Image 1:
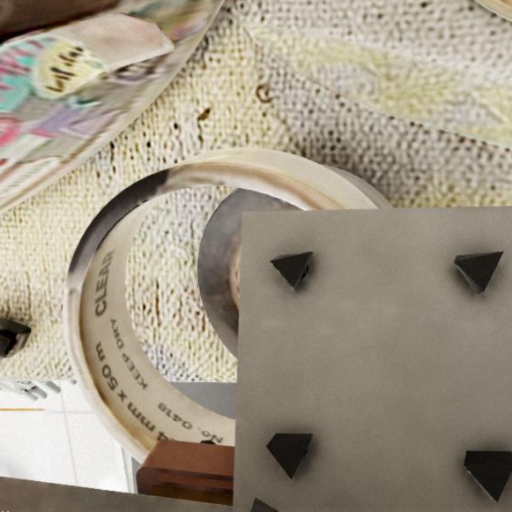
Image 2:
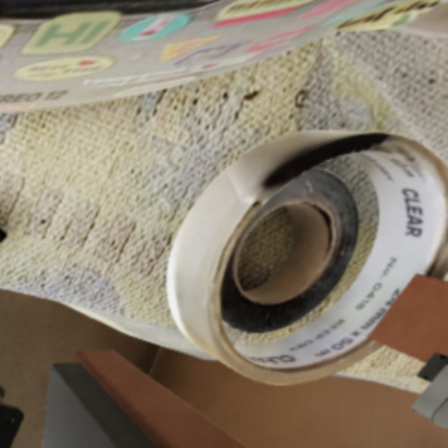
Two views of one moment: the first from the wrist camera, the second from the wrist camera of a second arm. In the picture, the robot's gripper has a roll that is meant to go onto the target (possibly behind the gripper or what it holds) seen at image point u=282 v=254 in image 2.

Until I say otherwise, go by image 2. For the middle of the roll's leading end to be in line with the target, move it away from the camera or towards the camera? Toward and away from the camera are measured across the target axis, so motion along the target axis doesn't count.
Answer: away
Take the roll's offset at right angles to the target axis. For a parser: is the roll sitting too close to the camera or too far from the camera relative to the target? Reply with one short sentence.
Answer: It is too close to the camera.
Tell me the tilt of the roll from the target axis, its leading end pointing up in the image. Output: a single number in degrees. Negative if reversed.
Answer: 3
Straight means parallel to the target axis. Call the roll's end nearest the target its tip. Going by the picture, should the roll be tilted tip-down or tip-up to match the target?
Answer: tip-down
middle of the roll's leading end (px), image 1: x=249, y=298
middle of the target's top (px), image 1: x=298, y=283
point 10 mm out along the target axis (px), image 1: x=292, y=293
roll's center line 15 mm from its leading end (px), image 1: x=236, y=317
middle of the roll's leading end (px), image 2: x=277, y=253
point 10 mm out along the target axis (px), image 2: x=300, y=258
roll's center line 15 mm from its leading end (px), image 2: x=305, y=261
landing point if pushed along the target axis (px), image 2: x=257, y=249
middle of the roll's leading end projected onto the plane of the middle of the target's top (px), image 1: x=259, y=286
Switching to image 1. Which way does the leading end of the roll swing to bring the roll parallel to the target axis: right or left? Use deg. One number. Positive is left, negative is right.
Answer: -1
